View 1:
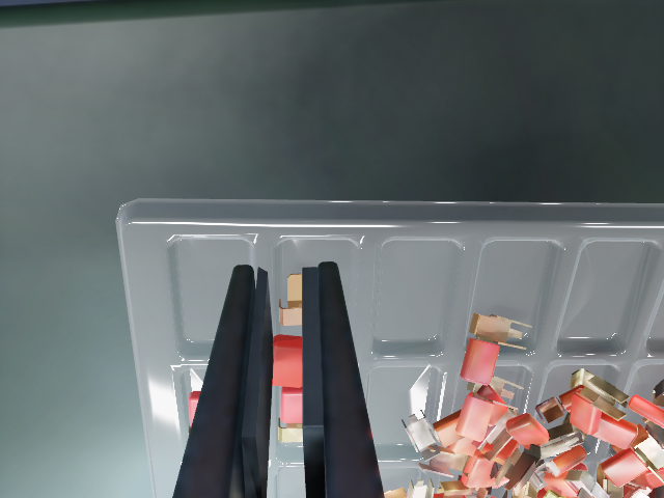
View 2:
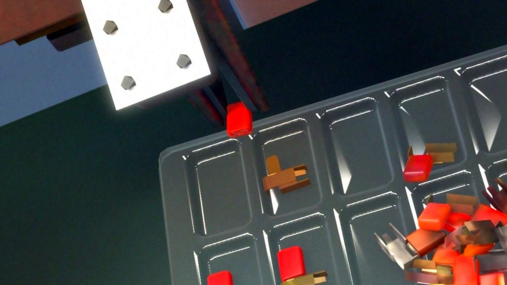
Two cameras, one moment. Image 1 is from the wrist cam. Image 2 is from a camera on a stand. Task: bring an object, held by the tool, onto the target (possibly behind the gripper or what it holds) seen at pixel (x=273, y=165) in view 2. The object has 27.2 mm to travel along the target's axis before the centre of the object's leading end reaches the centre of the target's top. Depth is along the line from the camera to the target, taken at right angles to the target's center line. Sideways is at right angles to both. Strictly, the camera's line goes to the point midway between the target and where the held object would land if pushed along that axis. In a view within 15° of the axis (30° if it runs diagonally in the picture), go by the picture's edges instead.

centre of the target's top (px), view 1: (296, 287)
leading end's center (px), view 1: (288, 353)
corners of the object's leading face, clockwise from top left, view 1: (273, 331), (311, 334), (304, 374), (267, 371)
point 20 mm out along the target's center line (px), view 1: (298, 338)
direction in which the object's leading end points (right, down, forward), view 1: [-0.04, -0.53, 0.85]
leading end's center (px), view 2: (241, 122)
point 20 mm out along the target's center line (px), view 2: (255, 135)
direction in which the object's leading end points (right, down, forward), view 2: [0.33, 0.49, 0.81]
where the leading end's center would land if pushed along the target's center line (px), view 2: (266, 163)
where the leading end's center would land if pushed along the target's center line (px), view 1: (287, 282)
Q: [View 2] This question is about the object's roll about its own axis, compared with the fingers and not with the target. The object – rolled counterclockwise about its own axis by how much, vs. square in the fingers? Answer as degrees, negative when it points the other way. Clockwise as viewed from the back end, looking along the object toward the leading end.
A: -10
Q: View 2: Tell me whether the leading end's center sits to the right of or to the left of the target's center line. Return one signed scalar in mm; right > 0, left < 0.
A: -2
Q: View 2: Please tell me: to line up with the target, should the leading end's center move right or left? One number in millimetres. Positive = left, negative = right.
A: -2
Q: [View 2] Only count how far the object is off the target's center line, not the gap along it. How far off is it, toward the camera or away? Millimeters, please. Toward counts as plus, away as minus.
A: -2 mm
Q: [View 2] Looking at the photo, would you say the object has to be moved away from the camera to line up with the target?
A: No
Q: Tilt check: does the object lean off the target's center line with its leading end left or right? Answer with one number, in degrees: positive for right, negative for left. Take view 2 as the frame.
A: 2
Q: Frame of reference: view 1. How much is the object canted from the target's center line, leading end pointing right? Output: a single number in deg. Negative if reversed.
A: 1
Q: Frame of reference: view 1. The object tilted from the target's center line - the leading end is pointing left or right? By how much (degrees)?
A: 1 deg right
